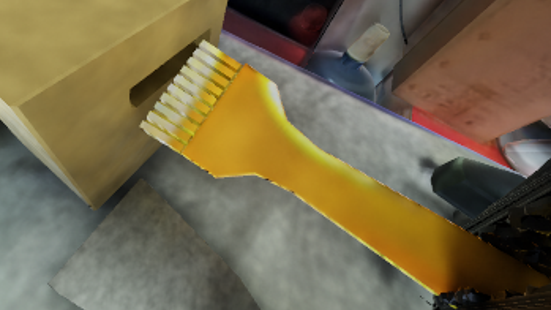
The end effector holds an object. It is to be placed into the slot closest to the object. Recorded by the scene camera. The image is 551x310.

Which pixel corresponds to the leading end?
(175, 84)

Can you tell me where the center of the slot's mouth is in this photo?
(174, 65)

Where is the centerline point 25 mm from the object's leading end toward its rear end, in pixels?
(246, 130)

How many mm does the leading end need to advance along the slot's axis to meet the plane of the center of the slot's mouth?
4 mm

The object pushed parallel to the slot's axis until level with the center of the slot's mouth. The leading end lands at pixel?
(165, 78)

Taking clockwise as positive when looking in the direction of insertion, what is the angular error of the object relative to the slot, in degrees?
-25.6°

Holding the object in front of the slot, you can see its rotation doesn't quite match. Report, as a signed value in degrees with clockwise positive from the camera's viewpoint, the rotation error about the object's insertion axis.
-25.6 degrees

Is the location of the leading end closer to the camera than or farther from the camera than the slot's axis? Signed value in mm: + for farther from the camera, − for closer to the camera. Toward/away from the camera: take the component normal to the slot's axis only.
-1

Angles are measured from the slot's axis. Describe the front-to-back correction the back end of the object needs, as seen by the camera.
Leaning away from the camera

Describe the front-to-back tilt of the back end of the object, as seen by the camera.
Leaning toward the camera

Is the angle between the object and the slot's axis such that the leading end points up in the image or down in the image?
down

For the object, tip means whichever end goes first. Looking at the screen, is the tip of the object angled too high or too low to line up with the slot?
Too low

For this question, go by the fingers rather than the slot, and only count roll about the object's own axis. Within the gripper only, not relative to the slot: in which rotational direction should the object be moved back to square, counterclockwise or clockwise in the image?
Clockwise

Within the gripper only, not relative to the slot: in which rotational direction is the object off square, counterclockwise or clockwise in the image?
Counterclockwise
